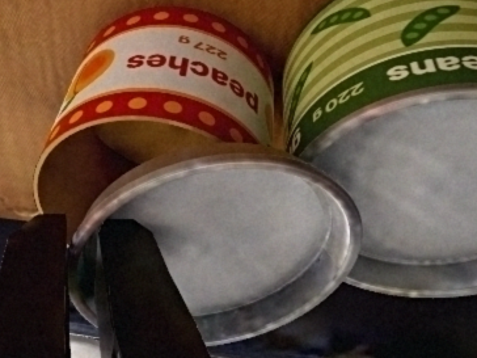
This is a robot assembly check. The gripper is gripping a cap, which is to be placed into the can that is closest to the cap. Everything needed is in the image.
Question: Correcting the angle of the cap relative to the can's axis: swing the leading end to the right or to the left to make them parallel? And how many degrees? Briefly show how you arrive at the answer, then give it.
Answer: Leading end at (204, 239)
10 mm back along its center line: (213, 273)
If it were straight, that would be at (201, 273)
The difference has a component of 12.5 px to the right
At about 4.54 px/mm, that's 12.5 / 4.54 = 2.8 mm
Its rear end leans asin(2.8 / 10) = 16° that way, so its leading end points to the left
Answer: 16 degrees right
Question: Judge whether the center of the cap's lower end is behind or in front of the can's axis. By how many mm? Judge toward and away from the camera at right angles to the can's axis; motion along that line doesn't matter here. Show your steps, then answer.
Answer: Leading end at (204, 239), can at (149, 210)
Gap along the axis ≈ 16.0 mm
Pushed straight in, it lands at (210, 191)
Its miss has a component of 28.2 px toward the viewer
Scale that way ≈ 2.61 px/mm
Offset = 28.2 / 2.61 = 10.8 mm
Answer: 10.8 mm in front
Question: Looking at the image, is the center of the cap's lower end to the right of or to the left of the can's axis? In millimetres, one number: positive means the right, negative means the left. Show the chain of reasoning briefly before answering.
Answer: Leading end at (204, 239), can at (149, 210)
Gap along the axis ≈ 16.0 mm
Pushed straight in, it lands at (210, 191)
Its miss has a component of 57.0 px to the right
Scale that way ≈ 3.83 px/mm
Offset = 57.0 / 3.83 = 14.9 mm
Answer: +14.9
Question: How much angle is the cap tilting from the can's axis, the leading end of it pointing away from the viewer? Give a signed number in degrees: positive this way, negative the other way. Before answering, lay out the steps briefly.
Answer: Leading end at (204, 239)
10 mm back along its center line: (213, 273)
If it were straight, that would be at (201, 273)
The difference has a component of 0.7 px toward the viewer
At about 2.71 px/mm, that's 0.7 / 2.71 = 0.3 mm
Its rear end leans asin(0.3 / 10) = 2° that way, so its leading end points away from the viewer
Answer: +2
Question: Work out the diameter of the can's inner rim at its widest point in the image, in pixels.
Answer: 234
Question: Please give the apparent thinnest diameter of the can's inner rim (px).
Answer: 156
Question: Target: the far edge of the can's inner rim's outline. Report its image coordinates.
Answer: (142, 278)
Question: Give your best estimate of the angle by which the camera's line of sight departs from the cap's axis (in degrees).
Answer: 51
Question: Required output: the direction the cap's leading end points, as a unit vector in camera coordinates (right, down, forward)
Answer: [-0.09, -0.70, 0.71]
